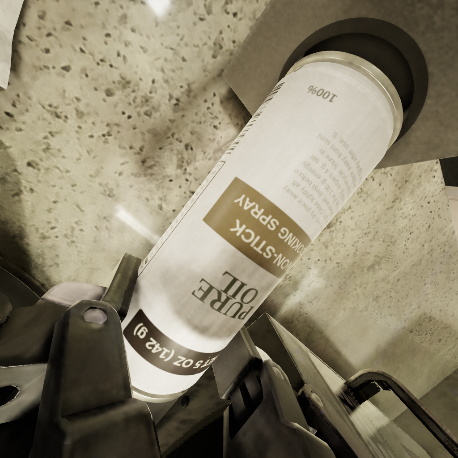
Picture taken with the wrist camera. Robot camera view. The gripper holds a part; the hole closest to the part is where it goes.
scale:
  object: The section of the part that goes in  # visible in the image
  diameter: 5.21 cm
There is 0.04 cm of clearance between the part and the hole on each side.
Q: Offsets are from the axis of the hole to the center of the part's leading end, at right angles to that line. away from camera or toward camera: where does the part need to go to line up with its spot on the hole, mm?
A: away from camera, 4 mm
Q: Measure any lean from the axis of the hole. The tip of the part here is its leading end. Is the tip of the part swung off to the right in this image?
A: Yes.
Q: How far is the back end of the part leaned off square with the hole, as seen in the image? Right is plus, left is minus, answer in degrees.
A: -5°
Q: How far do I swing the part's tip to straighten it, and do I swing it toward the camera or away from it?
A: 15°, away from the camera
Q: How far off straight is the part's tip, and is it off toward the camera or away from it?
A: 15°, toward the camera
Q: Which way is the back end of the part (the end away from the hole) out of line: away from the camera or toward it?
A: Away from the camera
